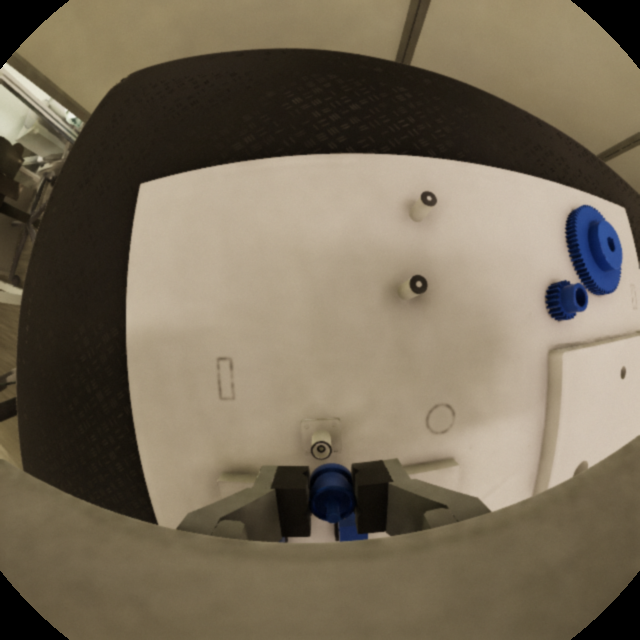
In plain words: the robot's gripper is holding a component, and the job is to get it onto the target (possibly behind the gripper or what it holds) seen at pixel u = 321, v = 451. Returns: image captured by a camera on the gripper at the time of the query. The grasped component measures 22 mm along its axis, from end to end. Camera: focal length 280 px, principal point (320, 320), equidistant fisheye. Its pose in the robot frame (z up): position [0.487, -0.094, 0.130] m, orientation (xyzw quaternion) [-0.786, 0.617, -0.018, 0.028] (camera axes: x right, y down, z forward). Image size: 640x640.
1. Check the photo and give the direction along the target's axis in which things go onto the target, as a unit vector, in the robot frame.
[0.00, 0.00, -1.00]
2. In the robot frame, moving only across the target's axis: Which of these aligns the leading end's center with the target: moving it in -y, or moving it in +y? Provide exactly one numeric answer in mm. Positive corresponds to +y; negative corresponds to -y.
3.9
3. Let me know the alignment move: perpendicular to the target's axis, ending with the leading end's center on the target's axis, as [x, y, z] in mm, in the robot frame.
[2.1, 3.9, 0.0]
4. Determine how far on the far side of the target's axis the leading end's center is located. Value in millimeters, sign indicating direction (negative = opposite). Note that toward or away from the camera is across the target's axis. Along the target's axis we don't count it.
3.1
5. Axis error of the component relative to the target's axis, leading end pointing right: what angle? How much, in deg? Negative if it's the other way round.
0.0
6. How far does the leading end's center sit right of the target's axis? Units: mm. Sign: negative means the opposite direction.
3.2
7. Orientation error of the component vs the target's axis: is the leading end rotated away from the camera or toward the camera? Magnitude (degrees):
0.1 deg toward
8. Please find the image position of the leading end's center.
(331, 481)
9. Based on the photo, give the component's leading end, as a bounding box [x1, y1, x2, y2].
[309, 462, 352, 498]
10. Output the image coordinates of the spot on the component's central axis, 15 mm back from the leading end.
(332, 505)
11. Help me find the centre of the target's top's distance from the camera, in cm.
11.5 cm
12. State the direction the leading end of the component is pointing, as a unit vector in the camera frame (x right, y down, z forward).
[0.01, 0.06, 1.00]
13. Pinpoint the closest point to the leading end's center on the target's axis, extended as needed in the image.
(321, 473)
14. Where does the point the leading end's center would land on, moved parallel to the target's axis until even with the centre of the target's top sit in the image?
(329, 457)
